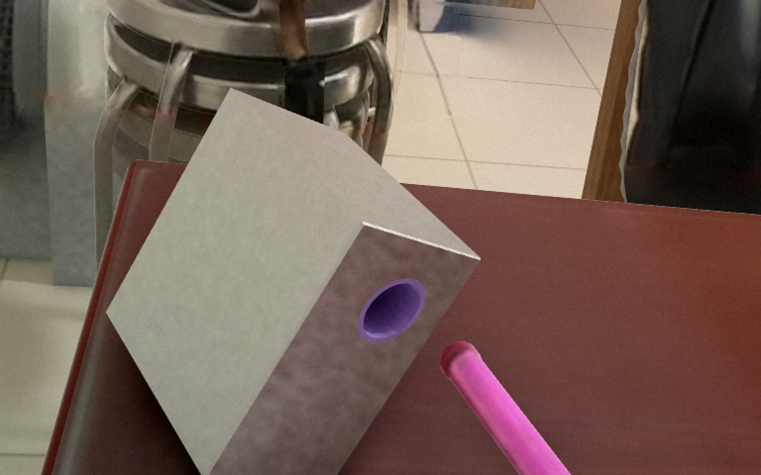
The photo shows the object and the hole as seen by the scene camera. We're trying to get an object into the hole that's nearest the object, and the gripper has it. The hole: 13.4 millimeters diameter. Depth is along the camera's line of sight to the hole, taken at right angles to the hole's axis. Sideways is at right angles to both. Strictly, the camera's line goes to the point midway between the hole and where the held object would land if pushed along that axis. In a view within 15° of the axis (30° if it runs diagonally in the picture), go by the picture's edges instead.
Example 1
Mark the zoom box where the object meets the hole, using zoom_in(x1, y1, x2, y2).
zoom_in(290, 150, 600, 460)
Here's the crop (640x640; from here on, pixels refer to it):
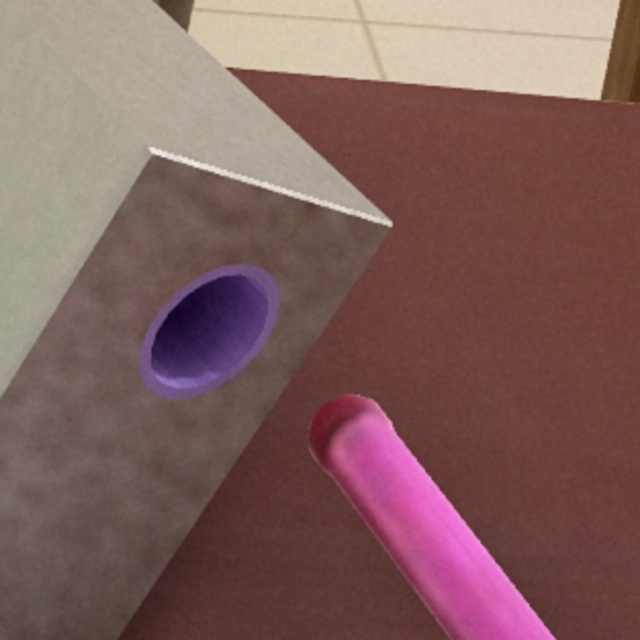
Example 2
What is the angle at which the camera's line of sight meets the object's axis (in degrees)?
59
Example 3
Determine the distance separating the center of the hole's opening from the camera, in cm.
19.3 cm
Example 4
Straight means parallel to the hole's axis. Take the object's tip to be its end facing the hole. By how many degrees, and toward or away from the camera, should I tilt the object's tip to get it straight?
2 degrees, away from the camera.
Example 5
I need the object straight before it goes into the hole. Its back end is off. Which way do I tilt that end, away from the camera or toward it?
Toward the camera.
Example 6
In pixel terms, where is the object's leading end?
(335, 417)
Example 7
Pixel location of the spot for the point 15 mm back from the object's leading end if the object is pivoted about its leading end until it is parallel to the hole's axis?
(432, 520)
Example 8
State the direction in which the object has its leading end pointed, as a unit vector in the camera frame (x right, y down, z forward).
[-0.47, -0.62, 0.63]
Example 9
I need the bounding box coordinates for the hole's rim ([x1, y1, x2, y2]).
[151, 274, 268, 388]
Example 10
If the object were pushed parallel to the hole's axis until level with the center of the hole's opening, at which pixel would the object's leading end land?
(260, 337)
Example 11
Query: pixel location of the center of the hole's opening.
(210, 332)
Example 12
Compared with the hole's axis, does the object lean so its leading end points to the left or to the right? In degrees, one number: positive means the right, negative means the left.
5
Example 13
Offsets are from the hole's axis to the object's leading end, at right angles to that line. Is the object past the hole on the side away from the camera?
Yes
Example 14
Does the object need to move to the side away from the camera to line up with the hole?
No
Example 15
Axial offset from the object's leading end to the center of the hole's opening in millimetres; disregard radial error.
12.8 mm
